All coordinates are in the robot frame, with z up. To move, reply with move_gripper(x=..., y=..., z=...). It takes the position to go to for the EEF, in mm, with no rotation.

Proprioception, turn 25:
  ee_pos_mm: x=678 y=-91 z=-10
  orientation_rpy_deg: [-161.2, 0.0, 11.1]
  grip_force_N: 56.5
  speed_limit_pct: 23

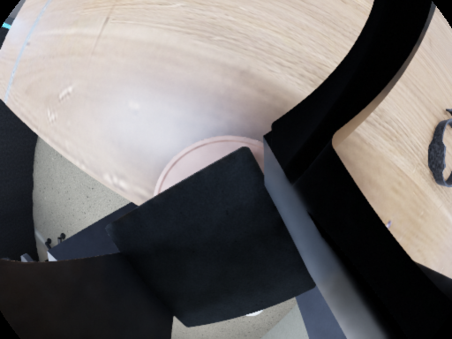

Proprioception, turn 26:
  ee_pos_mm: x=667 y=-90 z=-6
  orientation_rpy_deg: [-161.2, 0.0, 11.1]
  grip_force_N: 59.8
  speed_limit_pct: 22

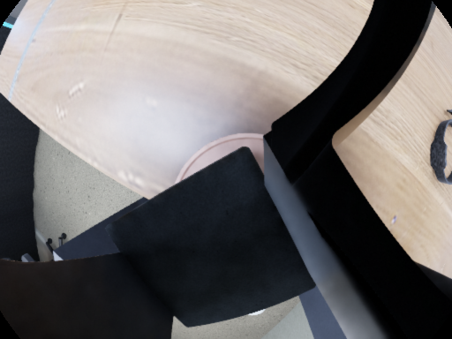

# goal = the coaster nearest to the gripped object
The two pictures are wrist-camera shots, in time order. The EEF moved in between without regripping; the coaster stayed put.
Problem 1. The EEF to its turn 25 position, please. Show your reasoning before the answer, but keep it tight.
Now at x=667 y=-90 z=-6
Move by x=11 y=-1 z=-4
x: 667 + 11 = 678
y: -90 - 1 = -91
z: -6 - 4 = -10
Answer: move_gripper(x=678, y=-91, z=-10)
